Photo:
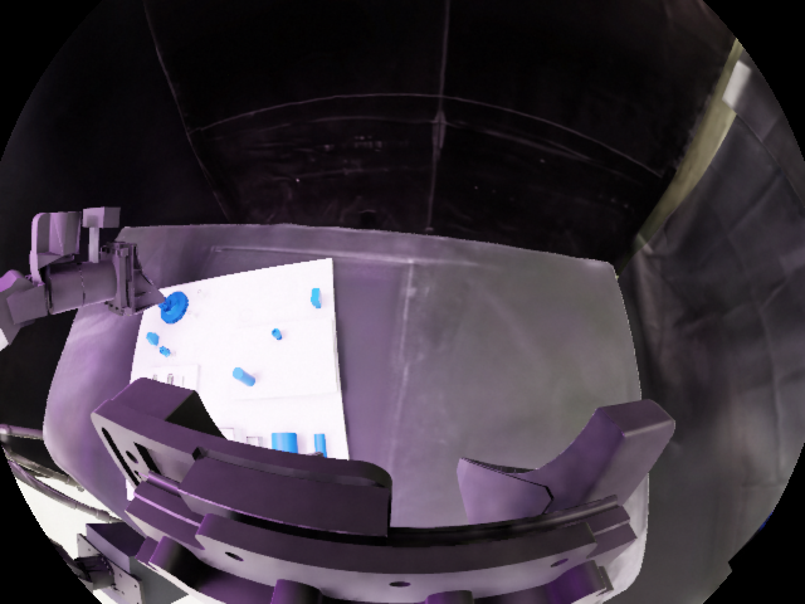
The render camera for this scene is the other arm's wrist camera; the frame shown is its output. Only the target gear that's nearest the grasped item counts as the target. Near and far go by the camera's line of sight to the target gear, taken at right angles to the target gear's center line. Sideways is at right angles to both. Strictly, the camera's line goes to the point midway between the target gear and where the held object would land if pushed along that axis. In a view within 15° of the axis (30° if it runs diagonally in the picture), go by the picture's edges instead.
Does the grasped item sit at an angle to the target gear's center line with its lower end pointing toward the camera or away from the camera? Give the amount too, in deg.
Unclear from this view: somewhere between 13.0° toward and 19.0° away. I'd look again from closer, or from another side.

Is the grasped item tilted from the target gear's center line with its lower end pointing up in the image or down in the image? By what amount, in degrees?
Hard to tell from this view: probably between 19.0° up and 13.0° down. I'd look again from closer, or from another side.

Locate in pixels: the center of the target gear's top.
(169, 302)

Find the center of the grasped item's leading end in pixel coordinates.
(165, 305)

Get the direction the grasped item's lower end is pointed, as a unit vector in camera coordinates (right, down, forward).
[-0.02, 0.54, 0.84]

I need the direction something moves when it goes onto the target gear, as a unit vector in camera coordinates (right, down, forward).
[-0.02, 0.50, 0.87]

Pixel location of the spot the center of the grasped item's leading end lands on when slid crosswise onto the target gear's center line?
(167, 300)

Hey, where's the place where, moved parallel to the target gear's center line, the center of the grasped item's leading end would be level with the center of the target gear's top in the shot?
(167, 307)
